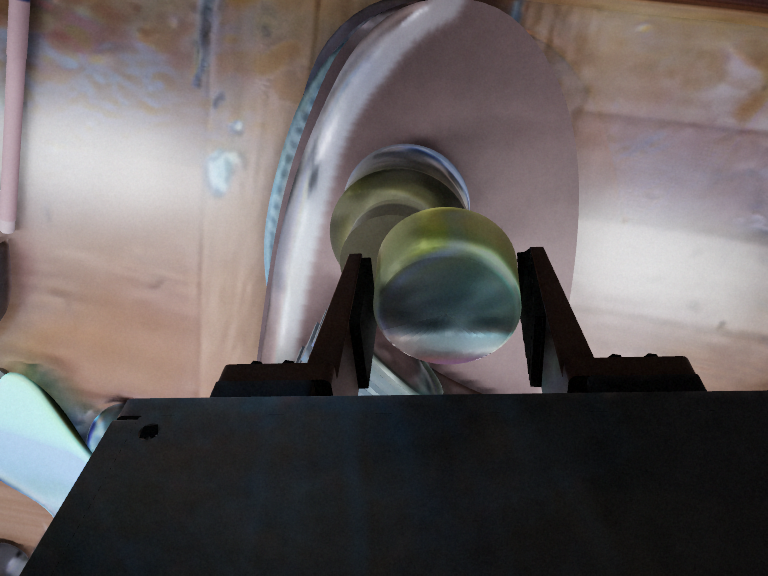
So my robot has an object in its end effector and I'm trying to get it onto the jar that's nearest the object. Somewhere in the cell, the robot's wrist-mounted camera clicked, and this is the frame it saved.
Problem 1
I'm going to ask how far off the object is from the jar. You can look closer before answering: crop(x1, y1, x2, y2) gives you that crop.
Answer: crop(180, 140, 590, 550)
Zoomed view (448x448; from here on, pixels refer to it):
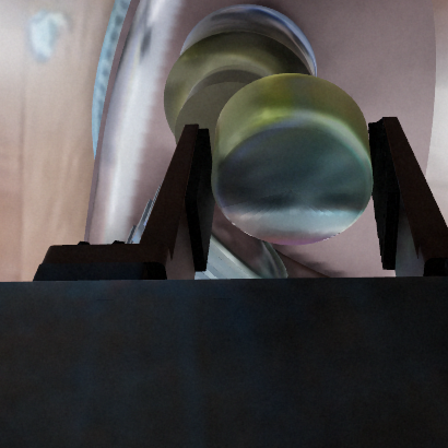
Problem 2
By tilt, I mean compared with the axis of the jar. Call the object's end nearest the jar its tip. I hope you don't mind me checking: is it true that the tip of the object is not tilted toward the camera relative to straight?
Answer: No
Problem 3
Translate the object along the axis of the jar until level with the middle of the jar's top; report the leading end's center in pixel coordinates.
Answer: (290, 129)
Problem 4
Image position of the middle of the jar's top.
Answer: (233, 137)
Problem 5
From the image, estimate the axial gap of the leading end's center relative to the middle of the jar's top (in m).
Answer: 0.0097 m
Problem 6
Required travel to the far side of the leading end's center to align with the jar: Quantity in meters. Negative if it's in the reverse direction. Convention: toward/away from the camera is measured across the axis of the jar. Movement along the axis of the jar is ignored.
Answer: 0.0046
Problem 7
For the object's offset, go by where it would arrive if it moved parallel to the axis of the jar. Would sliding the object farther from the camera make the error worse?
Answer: No
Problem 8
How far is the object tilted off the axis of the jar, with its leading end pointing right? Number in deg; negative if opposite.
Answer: -2
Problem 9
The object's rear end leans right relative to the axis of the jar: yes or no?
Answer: yes
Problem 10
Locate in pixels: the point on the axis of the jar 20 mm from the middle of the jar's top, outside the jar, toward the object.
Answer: (228, 163)
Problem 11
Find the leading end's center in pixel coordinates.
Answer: (291, 141)
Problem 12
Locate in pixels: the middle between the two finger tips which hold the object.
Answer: (290, 160)
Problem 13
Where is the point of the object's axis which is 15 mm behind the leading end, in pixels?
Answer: (291, 172)
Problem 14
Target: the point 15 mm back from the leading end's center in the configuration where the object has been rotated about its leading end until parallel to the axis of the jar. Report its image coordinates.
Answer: (291, 161)
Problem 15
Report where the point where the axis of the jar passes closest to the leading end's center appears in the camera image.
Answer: (231, 149)
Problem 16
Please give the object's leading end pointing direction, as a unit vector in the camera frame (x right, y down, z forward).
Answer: [0.07, -0.62, 0.78]
